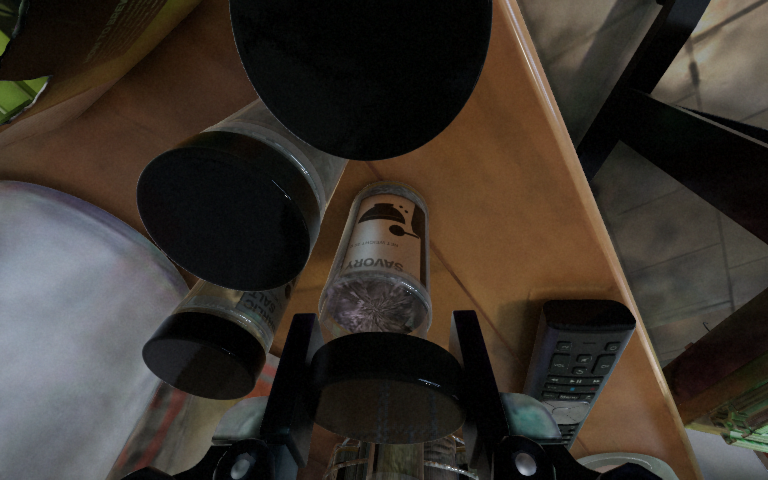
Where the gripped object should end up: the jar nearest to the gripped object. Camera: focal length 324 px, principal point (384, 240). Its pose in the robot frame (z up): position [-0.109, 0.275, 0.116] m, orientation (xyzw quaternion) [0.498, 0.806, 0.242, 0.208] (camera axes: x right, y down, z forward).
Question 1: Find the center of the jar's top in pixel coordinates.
(374, 318)
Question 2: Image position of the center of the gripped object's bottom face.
(385, 374)
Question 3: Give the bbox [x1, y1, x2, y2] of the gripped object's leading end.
[311, 330, 462, 406]
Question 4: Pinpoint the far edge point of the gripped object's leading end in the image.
(380, 405)
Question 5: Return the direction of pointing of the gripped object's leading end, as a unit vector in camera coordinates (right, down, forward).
[0.07, -0.65, 0.76]
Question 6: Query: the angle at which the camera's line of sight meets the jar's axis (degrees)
51°
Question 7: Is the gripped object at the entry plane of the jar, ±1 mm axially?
No
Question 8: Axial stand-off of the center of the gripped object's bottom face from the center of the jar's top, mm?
26.0 mm
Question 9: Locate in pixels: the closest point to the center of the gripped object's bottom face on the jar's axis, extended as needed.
(364, 384)
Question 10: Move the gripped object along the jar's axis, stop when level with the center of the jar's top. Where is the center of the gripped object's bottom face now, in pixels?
(392, 308)
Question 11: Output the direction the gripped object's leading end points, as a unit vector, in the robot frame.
[-0.05, -0.05, -1.00]
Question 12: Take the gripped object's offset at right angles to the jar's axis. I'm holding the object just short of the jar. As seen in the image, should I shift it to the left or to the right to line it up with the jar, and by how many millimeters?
To the left, 6.2 mm
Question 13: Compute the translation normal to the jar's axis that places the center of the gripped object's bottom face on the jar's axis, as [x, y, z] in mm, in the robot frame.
[9.1, -3.3, 0.0]
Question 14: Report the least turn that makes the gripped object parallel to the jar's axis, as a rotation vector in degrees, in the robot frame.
[3, -3, 0]
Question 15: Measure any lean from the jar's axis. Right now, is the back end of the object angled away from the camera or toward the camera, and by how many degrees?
Away from the camera, 4 degrees
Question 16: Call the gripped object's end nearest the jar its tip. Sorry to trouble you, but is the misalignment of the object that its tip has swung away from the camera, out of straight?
No
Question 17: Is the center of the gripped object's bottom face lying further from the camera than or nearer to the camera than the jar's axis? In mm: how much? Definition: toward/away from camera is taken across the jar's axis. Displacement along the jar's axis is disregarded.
Nearer, 7.4 mm
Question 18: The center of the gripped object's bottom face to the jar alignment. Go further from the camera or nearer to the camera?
Further
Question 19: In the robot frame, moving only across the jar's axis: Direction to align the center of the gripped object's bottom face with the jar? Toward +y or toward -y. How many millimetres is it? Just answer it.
-y, 3.3 mm
